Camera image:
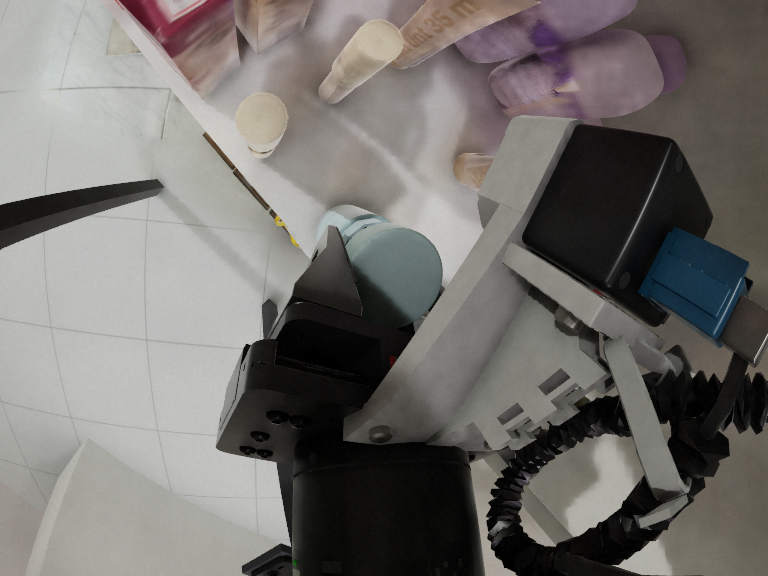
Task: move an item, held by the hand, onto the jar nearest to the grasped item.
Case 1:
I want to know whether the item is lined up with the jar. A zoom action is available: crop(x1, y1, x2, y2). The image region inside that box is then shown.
crop(300, 160, 470, 330)
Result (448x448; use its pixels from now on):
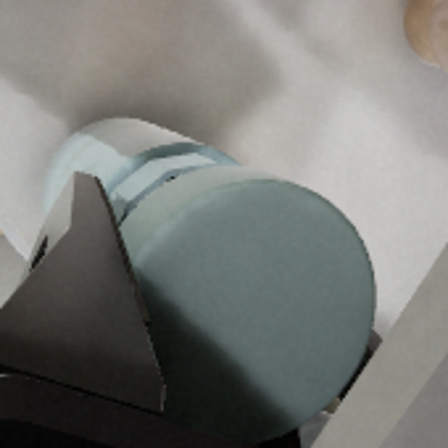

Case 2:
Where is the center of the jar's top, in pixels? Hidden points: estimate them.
[201, 257]

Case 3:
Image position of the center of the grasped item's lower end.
[220, 290]

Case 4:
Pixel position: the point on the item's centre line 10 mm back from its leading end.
[241, 308]

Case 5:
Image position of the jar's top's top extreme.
[201, 162]

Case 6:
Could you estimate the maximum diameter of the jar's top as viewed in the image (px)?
189

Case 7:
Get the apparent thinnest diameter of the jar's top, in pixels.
172

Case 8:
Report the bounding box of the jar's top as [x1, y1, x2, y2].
[110, 165, 287, 346]

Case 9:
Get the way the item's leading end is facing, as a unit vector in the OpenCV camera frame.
[-0.33, -0.32, 0.89]

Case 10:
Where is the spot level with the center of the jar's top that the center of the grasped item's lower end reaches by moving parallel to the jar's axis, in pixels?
[178, 256]

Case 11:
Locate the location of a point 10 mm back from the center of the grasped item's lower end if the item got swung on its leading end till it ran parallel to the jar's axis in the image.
[242, 308]
